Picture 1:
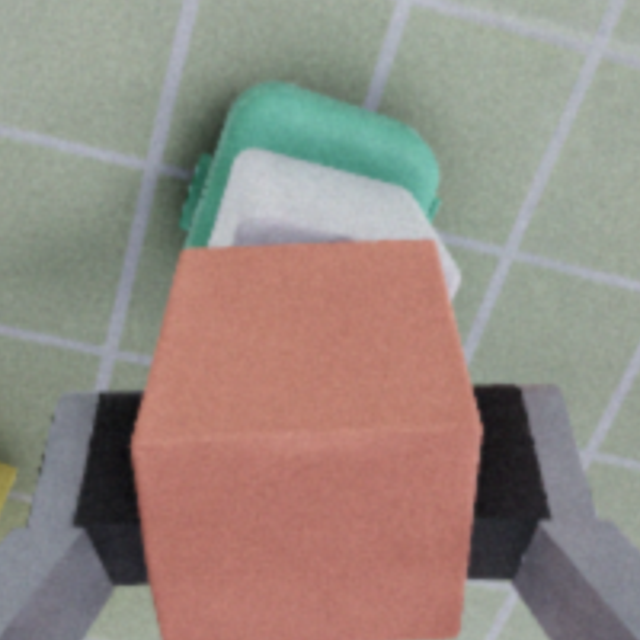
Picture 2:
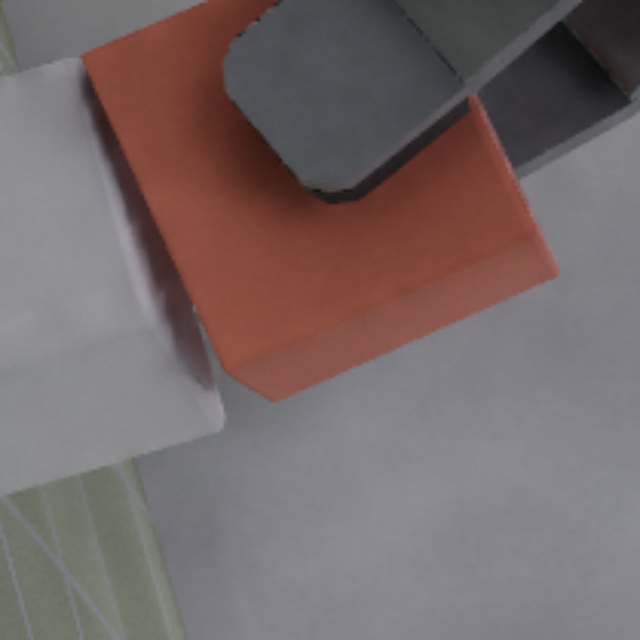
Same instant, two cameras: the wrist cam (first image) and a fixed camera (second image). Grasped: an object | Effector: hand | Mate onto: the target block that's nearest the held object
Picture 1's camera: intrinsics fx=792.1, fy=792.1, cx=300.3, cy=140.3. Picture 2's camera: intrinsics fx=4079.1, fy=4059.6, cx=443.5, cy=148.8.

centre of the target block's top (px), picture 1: (323, 333)
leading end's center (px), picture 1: (311, 341)
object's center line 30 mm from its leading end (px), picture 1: (317, 526)
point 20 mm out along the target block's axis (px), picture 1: (331, 430)
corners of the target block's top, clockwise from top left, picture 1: (243, 209), (469, 268), (393, 441), (185, 393)
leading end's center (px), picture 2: (176, 236)
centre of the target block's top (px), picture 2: (155, 240)
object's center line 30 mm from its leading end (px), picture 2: (441, 112)
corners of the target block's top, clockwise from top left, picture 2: (72, 35), (157, 179), (236, 439), (153, 308)
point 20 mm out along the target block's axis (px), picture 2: (339, 173)
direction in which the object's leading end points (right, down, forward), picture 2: [-0.90, 0.43, 0.00]
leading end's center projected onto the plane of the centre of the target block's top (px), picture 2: (158, 243)
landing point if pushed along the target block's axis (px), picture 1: (310, 333)
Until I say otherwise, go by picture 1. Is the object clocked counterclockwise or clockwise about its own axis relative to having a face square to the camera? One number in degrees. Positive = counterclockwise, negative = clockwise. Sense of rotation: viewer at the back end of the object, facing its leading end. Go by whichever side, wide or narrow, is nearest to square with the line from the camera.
-1
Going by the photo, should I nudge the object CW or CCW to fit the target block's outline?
Nudge it 18° CW.
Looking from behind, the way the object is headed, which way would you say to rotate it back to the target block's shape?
Clockwise.
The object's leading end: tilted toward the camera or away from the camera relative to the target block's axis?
toward
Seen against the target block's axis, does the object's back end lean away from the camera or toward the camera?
away
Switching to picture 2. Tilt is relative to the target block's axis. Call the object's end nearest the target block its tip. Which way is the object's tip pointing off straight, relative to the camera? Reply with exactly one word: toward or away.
toward
